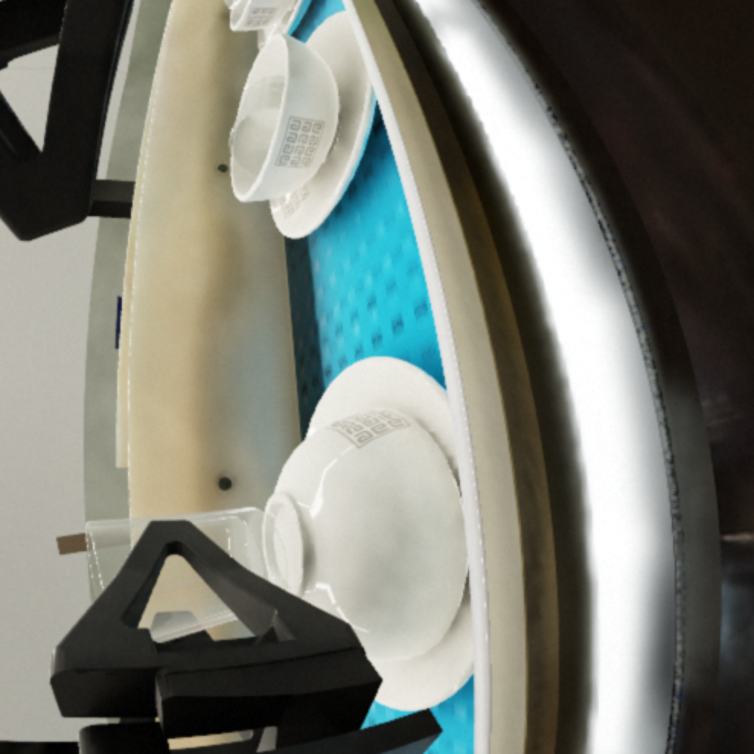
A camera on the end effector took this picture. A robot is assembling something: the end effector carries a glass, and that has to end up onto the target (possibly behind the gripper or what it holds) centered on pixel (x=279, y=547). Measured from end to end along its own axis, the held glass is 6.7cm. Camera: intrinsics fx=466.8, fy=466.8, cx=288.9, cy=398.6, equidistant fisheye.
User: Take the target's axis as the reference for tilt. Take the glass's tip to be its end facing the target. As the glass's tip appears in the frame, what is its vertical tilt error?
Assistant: Tip tilted up

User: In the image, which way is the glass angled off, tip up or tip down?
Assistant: Tip up

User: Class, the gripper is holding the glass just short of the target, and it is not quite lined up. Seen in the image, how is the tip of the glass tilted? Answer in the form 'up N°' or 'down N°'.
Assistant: up 7°

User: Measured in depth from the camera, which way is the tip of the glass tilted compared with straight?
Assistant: Away from the camera

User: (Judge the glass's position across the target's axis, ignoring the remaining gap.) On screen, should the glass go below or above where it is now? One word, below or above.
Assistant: above

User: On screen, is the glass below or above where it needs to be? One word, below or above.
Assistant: below

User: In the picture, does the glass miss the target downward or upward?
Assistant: It misses downward in the picture.
